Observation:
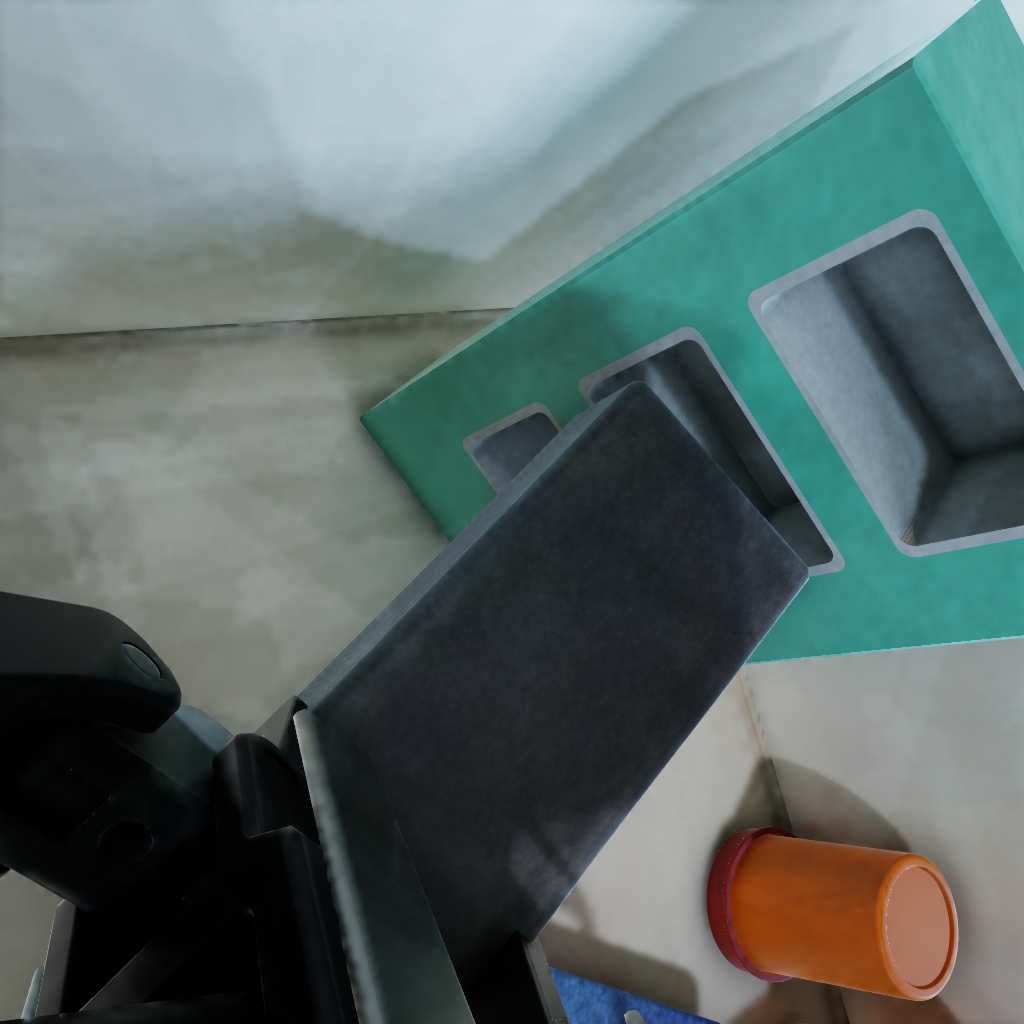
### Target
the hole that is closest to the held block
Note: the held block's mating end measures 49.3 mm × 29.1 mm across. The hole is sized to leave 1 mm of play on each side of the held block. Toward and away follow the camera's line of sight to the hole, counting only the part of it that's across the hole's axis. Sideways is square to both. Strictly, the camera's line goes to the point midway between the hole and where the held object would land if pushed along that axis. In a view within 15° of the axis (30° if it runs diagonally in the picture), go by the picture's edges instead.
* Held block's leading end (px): (692, 487)
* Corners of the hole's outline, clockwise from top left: (584, 389), (694, 335), (838, 561), (716, 584)
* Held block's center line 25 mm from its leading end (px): (612, 577)
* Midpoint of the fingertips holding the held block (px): (367, 856)
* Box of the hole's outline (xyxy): [584, 335, 838, 584]
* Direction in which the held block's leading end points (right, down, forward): [0.65, -0.67, 0.35]
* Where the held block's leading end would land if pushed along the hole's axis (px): (705, 472)
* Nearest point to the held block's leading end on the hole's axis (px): (693, 486)
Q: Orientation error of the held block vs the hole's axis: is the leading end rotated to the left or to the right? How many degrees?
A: 0°
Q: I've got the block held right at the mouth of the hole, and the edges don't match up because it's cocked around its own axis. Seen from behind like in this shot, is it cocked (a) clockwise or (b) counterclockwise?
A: b
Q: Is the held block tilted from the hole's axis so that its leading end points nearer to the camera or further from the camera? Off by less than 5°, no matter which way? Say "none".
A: Nearer
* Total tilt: 15°
